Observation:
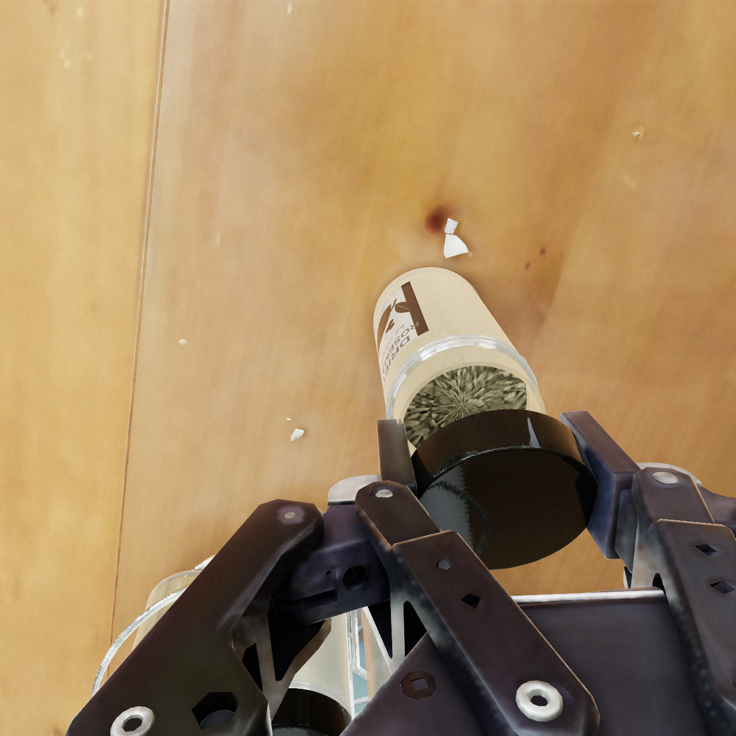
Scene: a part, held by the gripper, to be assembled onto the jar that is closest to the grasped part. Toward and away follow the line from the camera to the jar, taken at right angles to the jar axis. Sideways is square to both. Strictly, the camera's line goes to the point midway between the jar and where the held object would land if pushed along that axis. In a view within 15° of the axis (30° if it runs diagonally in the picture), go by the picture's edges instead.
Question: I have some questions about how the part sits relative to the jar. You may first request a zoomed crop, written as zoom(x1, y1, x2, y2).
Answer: zoom(350, 290, 720, 660)
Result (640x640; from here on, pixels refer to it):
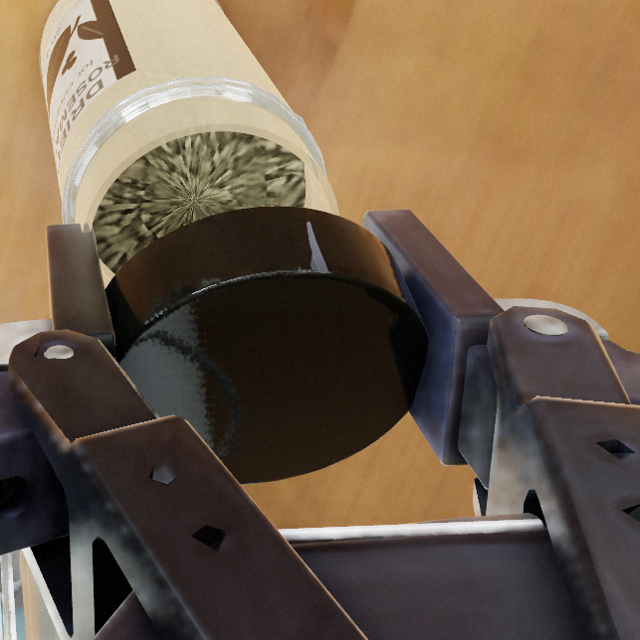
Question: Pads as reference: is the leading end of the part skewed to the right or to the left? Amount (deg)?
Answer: 2° left
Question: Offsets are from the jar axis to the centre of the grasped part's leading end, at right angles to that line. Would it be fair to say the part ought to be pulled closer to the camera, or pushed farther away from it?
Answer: pulled
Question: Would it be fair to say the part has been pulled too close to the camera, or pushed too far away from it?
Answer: pushed
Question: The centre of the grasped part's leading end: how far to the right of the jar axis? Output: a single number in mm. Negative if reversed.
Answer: 0.6
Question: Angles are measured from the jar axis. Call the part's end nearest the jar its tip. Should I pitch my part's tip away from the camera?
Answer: Yes.
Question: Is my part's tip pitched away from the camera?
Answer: No.
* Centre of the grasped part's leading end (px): (246, 320)
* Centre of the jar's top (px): (210, 243)
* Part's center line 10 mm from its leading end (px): (262, 375)
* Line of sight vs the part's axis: 50°
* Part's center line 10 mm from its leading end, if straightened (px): (263, 361)
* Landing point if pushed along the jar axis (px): (229, 277)
